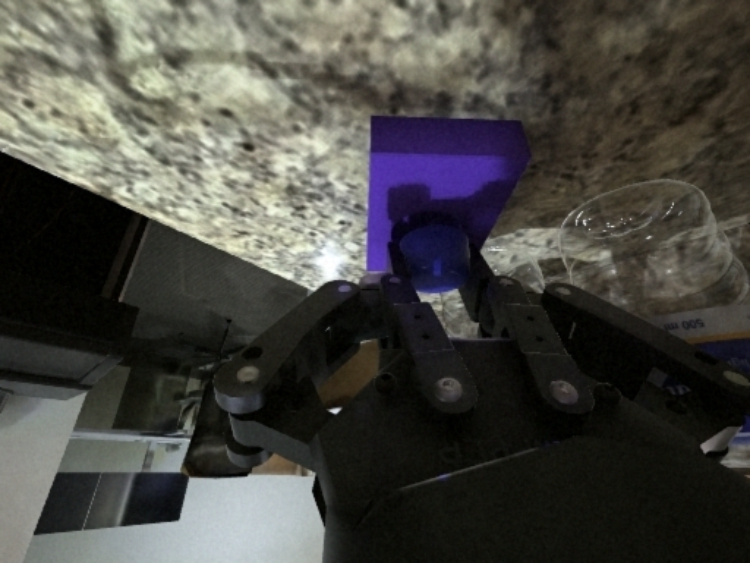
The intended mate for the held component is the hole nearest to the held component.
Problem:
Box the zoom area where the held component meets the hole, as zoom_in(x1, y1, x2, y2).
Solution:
zoom_in(370, 170, 520, 320)
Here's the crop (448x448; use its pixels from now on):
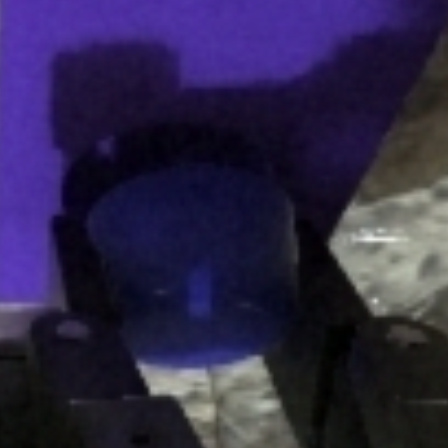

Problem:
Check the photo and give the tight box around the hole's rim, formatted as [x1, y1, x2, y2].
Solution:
[60, 123, 273, 248]

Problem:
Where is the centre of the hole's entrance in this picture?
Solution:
(165, 191)

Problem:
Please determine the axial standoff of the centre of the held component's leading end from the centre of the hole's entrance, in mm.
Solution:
4.6 mm

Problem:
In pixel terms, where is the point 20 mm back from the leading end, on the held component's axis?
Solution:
(196, 337)

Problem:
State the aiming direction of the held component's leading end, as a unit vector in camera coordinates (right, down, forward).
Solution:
[0.00, -0.91, 0.42]

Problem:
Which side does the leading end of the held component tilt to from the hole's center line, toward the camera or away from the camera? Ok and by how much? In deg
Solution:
Toward, 3°

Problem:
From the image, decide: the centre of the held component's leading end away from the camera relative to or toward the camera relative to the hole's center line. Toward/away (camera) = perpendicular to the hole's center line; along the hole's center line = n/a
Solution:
Away

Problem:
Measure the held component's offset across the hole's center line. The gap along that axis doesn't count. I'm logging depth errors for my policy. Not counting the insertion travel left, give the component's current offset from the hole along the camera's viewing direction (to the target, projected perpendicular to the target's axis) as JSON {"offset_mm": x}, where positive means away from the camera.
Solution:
{"offset_mm": 1.8}

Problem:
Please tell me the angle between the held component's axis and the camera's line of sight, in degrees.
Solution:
59°

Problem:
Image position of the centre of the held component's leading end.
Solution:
(187, 219)

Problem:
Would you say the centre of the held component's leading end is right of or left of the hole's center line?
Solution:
Right

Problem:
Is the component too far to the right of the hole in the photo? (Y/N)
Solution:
Y

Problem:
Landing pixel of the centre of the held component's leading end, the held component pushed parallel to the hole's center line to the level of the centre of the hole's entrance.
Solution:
(185, 195)
